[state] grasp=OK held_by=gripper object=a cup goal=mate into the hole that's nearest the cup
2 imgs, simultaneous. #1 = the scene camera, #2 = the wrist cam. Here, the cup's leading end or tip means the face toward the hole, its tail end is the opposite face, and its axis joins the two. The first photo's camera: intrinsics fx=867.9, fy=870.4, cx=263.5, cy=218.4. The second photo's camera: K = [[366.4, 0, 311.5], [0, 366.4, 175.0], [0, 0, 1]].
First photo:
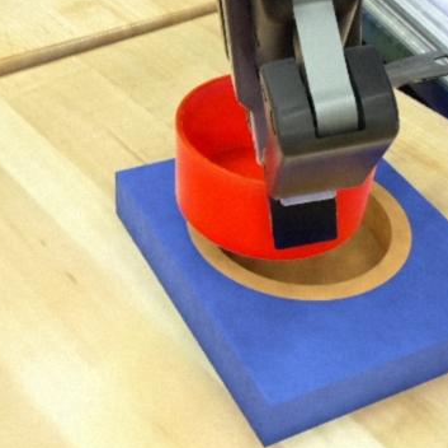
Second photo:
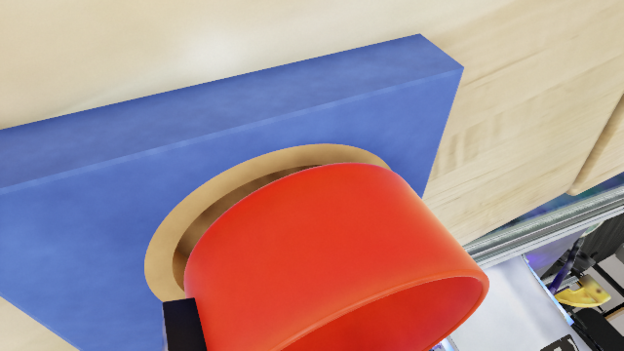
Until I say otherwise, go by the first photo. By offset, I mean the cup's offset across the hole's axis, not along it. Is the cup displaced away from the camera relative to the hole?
No
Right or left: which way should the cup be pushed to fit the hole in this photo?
It should be pushed to the right.
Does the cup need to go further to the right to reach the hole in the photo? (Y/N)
Y
